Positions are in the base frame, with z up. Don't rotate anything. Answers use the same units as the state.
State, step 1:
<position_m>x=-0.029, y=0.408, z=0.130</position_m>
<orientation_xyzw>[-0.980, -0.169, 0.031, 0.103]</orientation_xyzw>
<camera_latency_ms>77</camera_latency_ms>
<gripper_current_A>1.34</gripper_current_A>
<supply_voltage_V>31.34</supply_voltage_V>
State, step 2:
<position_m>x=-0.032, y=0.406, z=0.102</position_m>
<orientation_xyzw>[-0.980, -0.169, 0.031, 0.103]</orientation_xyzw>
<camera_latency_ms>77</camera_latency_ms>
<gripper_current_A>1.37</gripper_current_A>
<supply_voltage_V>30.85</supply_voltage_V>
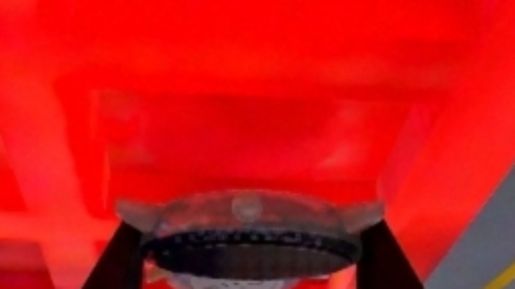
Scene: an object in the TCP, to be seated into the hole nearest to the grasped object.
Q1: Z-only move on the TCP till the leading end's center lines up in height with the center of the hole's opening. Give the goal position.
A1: x=-0.032, y=0.406, z=0.089

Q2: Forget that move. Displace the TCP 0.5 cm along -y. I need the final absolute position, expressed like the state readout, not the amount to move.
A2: x=-0.032, y=0.401, z=0.102

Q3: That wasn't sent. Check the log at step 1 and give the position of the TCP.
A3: x=-0.029, y=0.408, z=0.130
